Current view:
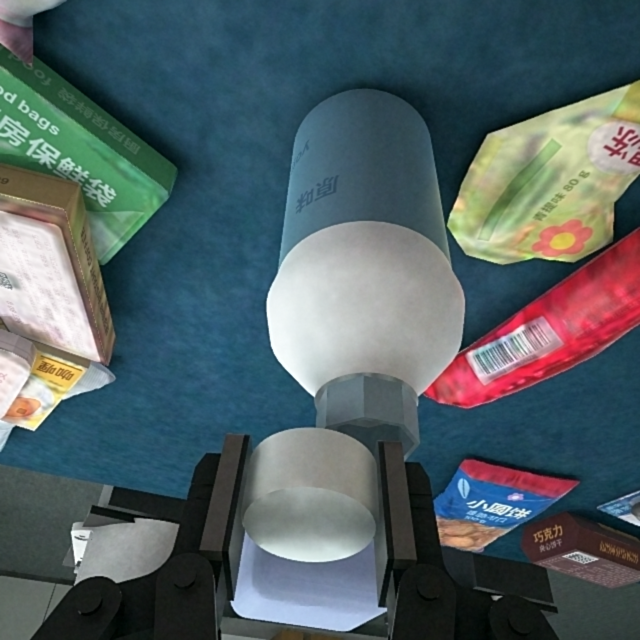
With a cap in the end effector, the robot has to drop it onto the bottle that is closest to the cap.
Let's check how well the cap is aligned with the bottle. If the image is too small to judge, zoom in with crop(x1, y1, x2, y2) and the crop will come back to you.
crop(120, 290, 470, 640)
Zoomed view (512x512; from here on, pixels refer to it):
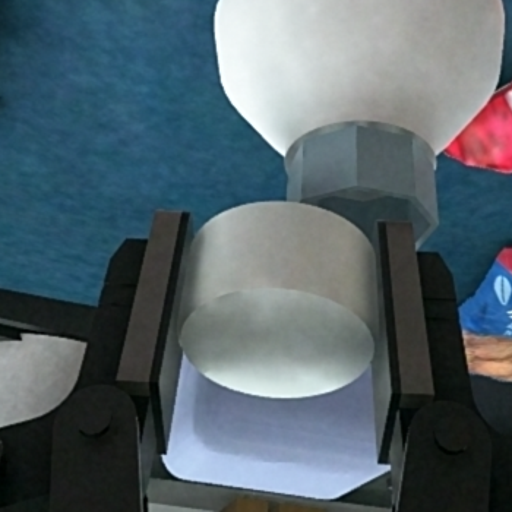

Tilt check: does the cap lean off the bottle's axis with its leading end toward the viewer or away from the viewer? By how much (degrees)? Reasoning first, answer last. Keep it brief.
Leading end at [282, 264]
10 mm back along its center line: [279, 309]
If it were straight, that would be at [279, 314]
The difference has a component of 4.3 px toward the viewer
At about 2.27 px/mm, that's 4.3 / 2.27 = 1.9 mm
Its back end leans asin(1.9 / 10) = 11° that way, so its leading end points away from the viewer
Final answer: Away, 11°

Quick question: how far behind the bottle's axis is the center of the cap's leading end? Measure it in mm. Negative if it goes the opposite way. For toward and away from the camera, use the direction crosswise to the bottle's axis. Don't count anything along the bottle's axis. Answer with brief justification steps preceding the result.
Leading end at [282, 264], bottle at [360, 226]
Gap along the axis ≈ 9.0 mm
Pushed straight on, it lands at [284, 222]
Its miss has a component of 2.1 px toward the viewer
Scale that way ≈ 2.48 px/mm
Offset = 2.1 / 2.48 = 0.8 mm
Final answer: -0.8
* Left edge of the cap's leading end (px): [189, 261]
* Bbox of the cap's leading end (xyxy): [189, 201, 376, 318]
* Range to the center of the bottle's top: 16.7 cm
